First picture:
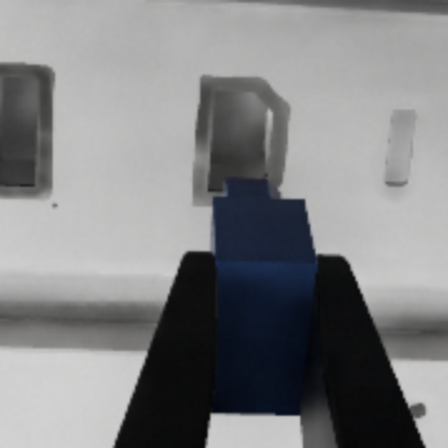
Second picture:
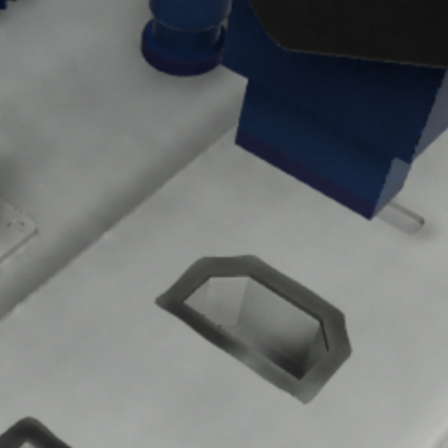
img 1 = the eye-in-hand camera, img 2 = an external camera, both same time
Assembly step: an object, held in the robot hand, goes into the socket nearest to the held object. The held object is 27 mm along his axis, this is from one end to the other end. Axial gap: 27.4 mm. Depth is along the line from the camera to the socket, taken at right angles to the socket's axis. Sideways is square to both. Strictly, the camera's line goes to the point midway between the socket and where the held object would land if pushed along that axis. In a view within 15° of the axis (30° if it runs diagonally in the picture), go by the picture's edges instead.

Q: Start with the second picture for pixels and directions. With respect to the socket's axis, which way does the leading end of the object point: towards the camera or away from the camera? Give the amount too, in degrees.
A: 0°

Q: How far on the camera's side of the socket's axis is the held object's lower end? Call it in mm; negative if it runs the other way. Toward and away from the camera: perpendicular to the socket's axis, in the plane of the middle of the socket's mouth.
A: +0.3
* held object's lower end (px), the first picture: (249, 231)
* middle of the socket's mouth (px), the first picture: (240, 143)
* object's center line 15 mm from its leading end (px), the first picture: (255, 287)
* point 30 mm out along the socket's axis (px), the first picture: (248, 230)
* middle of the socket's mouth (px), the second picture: (262, 316)
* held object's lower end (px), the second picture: (321, 161)
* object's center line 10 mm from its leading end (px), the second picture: (344, 83)
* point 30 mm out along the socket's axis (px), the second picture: (311, 136)
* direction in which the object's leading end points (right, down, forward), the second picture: [0.02, 0.57, 0.82]
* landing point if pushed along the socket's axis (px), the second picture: (274, 321)
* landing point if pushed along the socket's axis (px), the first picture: (242, 152)
